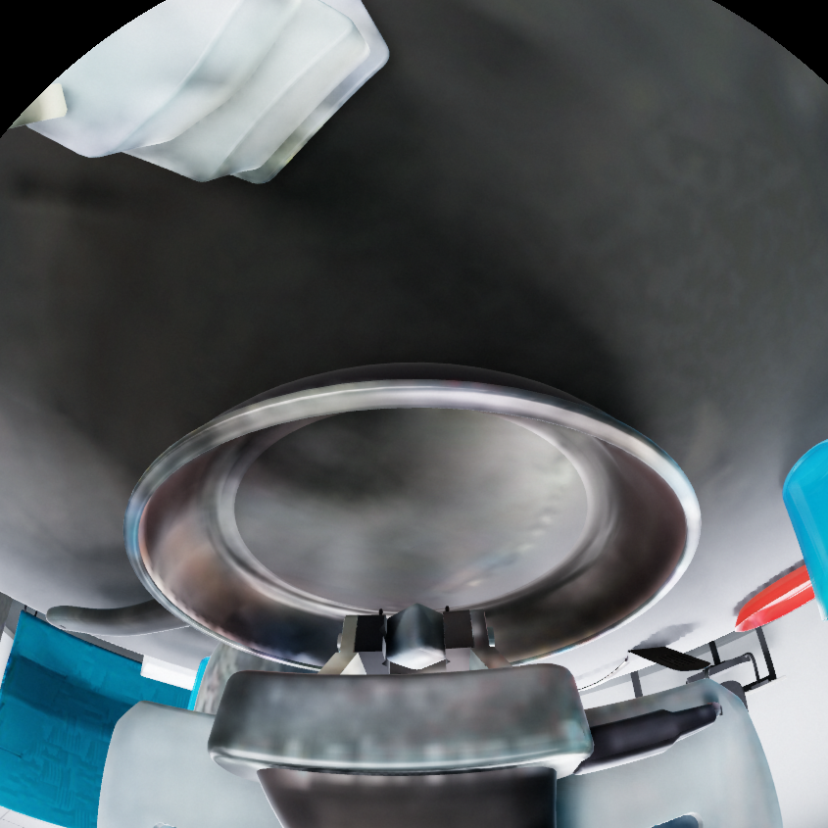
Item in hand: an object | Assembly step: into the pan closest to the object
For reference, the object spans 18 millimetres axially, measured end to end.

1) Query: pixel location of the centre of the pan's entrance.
[414, 623]
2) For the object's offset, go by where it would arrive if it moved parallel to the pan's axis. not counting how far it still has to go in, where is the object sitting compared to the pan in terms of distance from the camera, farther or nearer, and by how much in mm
nearer, 19 mm
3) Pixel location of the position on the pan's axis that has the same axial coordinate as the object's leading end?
[414, 631]
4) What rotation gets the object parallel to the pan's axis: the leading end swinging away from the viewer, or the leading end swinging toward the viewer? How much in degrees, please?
8.9° toward
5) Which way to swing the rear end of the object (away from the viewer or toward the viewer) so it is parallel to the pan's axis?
Away
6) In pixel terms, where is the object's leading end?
[416, 615]
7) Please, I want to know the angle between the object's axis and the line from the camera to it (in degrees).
60.4
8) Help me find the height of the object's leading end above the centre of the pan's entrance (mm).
4
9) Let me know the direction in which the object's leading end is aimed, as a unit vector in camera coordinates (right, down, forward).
[-0.05, -0.68, 0.73]
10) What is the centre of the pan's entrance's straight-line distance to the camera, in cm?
16.7 cm
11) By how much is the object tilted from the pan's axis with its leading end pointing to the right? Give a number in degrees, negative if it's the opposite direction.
0.9
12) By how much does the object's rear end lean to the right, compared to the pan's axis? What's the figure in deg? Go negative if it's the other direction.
-0.9
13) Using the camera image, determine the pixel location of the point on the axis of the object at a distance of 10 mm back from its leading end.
[417, 639]
